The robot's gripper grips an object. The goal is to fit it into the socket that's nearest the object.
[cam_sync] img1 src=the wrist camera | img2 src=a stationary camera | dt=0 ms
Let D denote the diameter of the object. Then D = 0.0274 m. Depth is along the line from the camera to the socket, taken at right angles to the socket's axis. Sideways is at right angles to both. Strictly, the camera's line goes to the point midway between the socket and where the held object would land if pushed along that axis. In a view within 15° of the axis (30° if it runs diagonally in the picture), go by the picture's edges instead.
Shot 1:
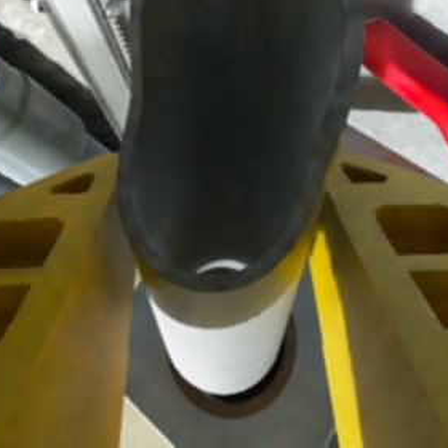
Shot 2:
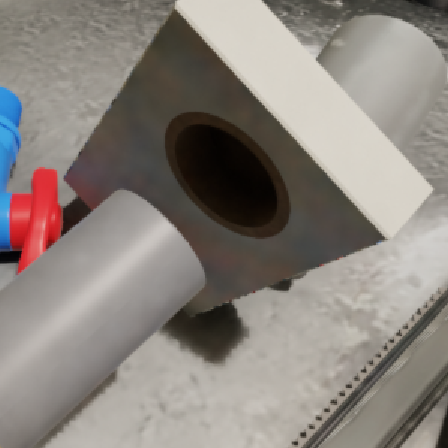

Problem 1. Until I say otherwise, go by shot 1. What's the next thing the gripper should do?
Swing the object's back end 7° left and 7° down in the image, pivoting on its leading end. Shift the object 0.6 mm left and 0.9 mm down in the image. Then push it straight in.

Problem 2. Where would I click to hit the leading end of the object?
(222, 322)

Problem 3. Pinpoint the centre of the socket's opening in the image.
(230, 336)

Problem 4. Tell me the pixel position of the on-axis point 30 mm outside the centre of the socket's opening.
(215, 322)

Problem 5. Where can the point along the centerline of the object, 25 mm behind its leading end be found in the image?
(221, 290)

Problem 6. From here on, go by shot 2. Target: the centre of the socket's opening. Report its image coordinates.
(223, 178)

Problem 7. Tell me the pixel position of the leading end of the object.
(159, 239)

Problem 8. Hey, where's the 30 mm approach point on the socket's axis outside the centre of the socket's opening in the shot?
(133, 264)

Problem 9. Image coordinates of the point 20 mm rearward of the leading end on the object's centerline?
(89, 301)

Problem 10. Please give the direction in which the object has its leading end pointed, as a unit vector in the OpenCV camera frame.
[0.73, -0.64, 0.22]

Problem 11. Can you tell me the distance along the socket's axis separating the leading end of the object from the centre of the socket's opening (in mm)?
21.3

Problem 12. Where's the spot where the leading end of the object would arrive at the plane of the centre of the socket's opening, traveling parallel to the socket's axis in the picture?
(221, 179)

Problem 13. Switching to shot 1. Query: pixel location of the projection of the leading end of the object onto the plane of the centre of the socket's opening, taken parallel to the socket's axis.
(232, 332)
